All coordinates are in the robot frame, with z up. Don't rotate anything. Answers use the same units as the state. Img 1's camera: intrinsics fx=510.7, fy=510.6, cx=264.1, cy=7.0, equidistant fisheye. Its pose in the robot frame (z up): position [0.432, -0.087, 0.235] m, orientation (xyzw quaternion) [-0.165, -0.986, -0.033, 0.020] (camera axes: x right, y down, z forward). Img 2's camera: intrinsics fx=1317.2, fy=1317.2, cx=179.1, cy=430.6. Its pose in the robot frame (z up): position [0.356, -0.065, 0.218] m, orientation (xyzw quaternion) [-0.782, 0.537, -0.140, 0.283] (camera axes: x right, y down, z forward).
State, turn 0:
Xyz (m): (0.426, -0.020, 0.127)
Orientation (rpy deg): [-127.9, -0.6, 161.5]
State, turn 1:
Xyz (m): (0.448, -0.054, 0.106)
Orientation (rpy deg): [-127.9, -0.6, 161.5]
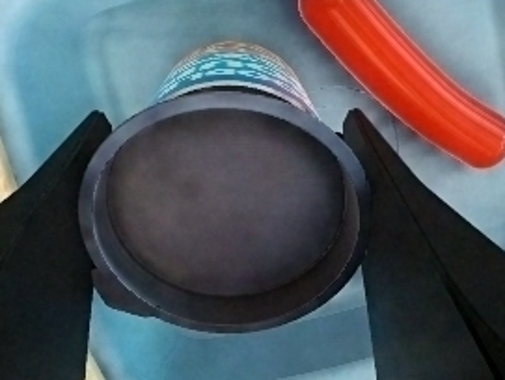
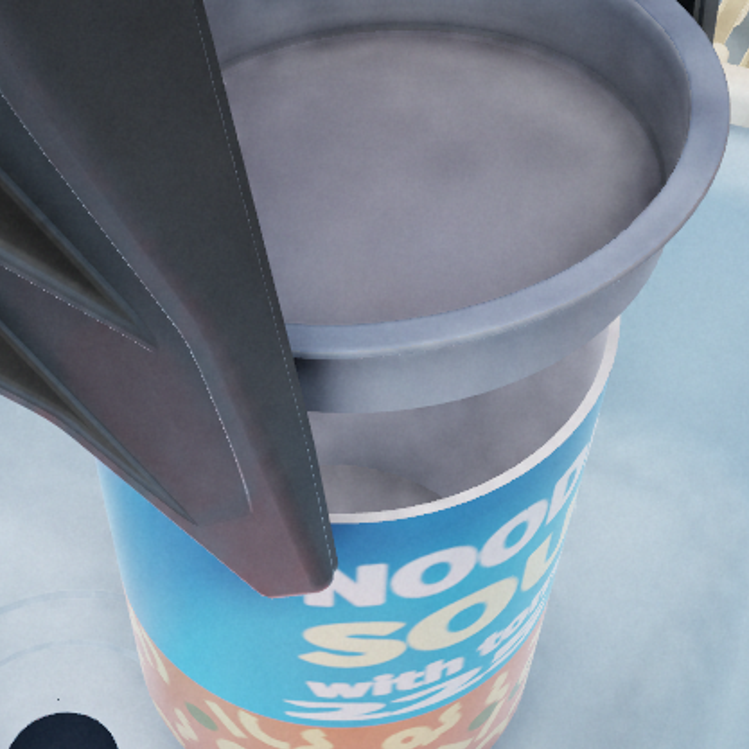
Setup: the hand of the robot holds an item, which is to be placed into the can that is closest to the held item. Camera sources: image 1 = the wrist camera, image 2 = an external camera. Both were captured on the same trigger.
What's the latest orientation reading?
[-127.9, -0.6, 161.5]
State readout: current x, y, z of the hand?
(0.448, -0.054, 0.106)
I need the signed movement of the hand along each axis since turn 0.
(0.022, -0.034, -0.021)
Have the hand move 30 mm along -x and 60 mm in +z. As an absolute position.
(0.418, -0.054, 0.166)
